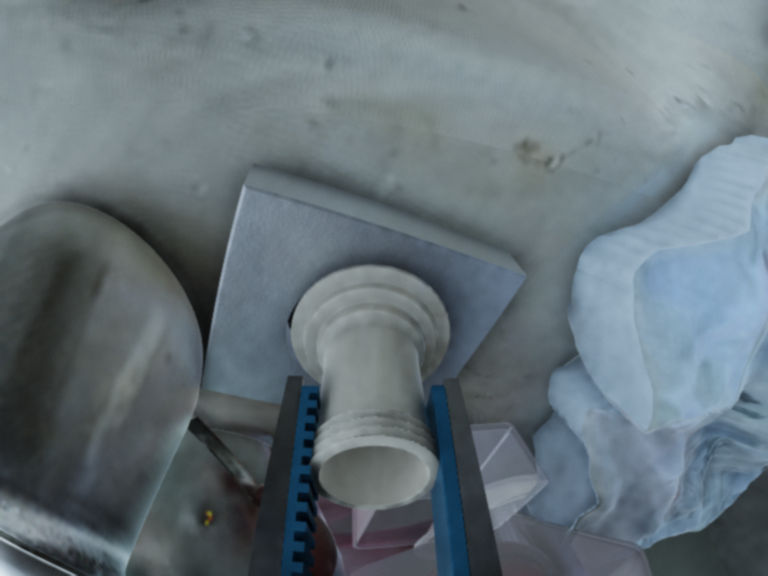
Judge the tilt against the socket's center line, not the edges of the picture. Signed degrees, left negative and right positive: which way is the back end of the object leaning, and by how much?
-6°

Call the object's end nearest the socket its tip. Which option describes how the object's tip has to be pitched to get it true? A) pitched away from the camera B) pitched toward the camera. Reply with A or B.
B

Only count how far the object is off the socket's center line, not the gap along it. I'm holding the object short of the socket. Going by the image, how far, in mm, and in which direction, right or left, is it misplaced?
1.1 mm, right

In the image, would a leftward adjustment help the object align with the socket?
Yes

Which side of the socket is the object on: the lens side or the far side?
the lens side

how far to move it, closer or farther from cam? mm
farther, 5.0 mm

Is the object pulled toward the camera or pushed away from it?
pulled
